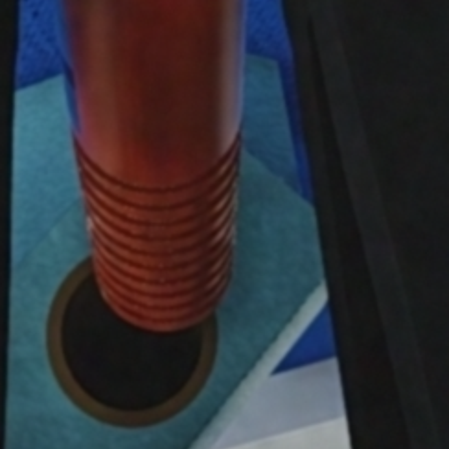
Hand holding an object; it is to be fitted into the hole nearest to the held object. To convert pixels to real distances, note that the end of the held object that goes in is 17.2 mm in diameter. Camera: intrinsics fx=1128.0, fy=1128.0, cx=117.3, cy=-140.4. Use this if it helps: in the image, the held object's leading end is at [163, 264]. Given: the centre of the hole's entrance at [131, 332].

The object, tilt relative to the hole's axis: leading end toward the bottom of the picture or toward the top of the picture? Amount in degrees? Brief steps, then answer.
Leading end at [163, 264]
50 mm back along its center line: [151, 26]
If it were straight, that would be at [152, 124]
The difference has a component of 102.3 px toward the top of the picture
At about 10.78 px/mm, that's 102.3 / 10.78 = 9.5 mm
Its back end leans asin(9.5 / 50) = 11° that way, so its leading end points toward the bottom of the picture
=> 11 degrees down

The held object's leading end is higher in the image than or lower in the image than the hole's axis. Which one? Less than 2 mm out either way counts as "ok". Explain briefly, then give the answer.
Leading end at [163, 264], hole at [131, 332]
Gap along the axis ≈ 8.3 mm
Pushed straight in, it lands at [165, 279]
Its miss has a component of 52.0 px toward the top of the picture
Scale that way ≈ 8.31 px/mm
Offset = 52.0 / 8.31 = 6.3 mm
=> higher
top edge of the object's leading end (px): [162, 200]
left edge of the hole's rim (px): [61, 332]
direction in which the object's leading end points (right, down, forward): [0.05, 0.69, 0.72]
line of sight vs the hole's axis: 10 degrees
